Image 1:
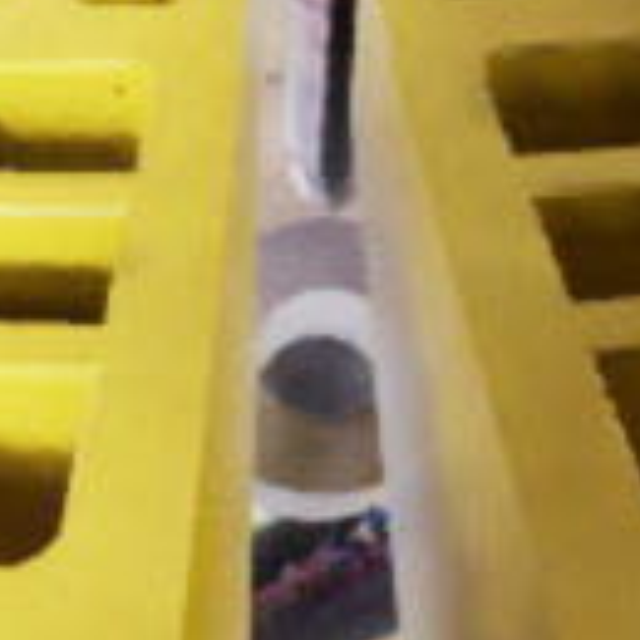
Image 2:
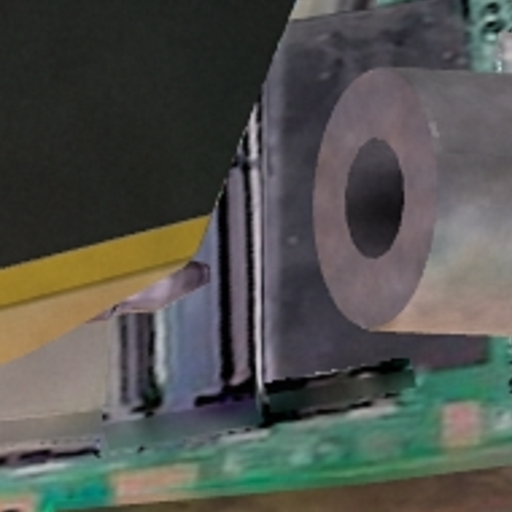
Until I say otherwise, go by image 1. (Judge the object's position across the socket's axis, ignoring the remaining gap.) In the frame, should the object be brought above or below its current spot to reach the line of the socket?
Below
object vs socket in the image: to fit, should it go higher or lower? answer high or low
low
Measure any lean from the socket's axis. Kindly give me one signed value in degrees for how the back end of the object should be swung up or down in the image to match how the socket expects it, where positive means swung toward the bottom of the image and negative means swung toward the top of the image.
+10.2°
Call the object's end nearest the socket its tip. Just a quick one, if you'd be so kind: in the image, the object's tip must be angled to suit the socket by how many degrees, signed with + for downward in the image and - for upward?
-10.2°
